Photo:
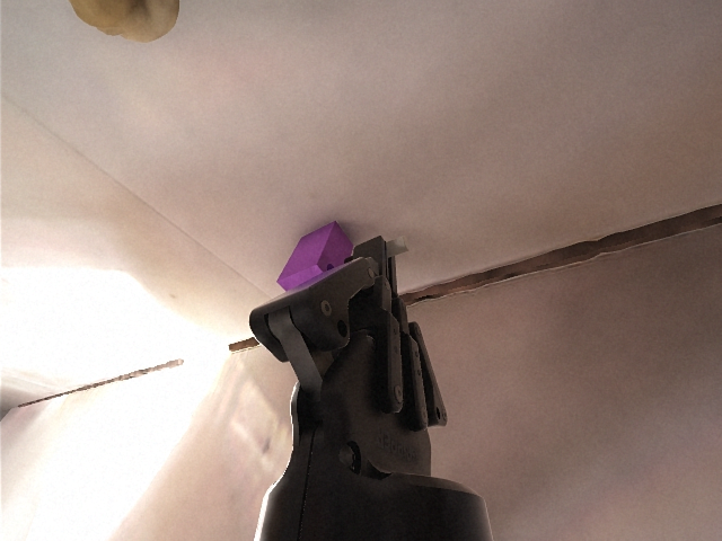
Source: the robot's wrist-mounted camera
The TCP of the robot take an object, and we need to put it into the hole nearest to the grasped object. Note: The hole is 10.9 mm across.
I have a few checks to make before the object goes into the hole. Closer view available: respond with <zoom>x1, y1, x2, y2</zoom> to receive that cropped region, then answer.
<zoom>270, 200, 390, 320</zoom>
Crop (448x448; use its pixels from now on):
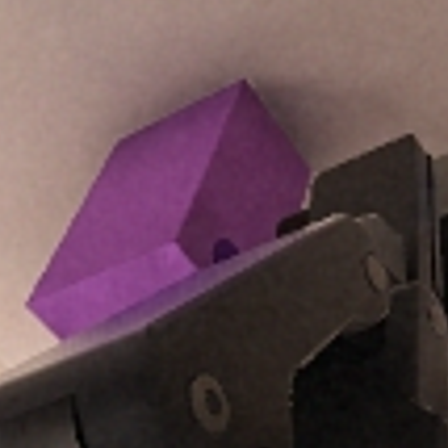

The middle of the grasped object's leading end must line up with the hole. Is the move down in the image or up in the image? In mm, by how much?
up, 0.4 mm
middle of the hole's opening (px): (230, 264)
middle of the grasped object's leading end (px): (290, 243)
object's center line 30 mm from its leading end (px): (430, 187)
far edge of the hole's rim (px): (243, 259)
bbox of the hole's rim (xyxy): [212, 238, 247, 290]
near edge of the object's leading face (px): (278, 248)
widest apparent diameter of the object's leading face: 52 px
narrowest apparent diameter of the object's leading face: 25 px
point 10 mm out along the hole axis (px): (271, 248)
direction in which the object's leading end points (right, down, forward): [-0.84, 0.32, 0.44]
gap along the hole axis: 16.0 mm
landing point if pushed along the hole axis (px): (222, 270)
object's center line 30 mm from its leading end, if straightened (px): (430, 188)
